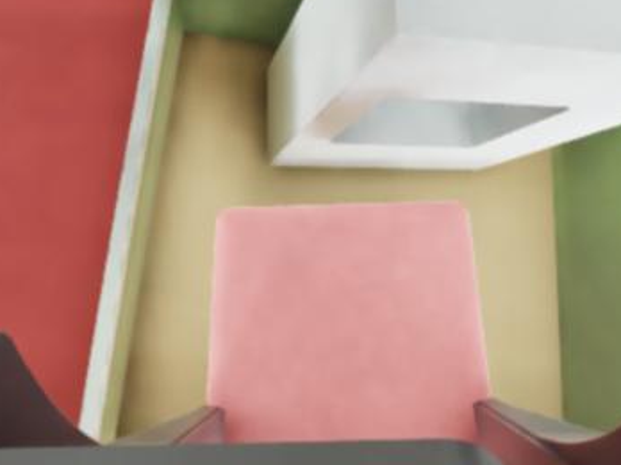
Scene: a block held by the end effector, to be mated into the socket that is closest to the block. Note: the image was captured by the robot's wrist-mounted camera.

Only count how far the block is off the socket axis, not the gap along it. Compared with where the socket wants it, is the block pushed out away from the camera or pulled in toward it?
Pulled in

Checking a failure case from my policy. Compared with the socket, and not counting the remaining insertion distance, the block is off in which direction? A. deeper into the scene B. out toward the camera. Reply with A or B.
B

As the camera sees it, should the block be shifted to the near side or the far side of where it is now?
the far side

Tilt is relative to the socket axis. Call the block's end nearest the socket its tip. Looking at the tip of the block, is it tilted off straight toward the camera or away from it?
Away

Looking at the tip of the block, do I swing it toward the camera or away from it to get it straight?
Toward

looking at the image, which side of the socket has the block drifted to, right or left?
left

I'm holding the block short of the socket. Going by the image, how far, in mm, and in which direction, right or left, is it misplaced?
32.3 mm, left
